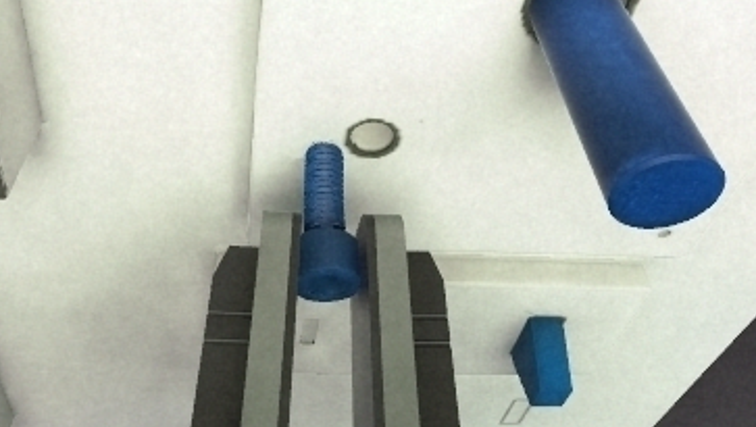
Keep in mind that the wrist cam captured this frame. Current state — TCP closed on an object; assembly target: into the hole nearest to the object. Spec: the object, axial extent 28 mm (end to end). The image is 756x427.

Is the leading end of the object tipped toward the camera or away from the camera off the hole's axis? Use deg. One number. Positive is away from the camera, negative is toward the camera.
-4
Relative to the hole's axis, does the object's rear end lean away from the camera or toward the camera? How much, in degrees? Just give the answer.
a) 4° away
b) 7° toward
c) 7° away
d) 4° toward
a
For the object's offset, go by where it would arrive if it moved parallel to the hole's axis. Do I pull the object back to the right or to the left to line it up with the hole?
right
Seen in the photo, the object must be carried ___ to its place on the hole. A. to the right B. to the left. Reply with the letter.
A
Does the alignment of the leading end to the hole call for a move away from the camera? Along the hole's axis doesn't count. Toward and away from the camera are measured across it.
no
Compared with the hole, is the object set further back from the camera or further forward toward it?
Further back
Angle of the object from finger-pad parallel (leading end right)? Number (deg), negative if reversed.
-1
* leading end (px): (324, 154)
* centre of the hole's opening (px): (371, 139)
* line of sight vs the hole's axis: 49°
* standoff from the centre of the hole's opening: 0.8 mm
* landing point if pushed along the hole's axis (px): (324, 151)
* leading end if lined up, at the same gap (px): (372, 141)
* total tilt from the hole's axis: 4°
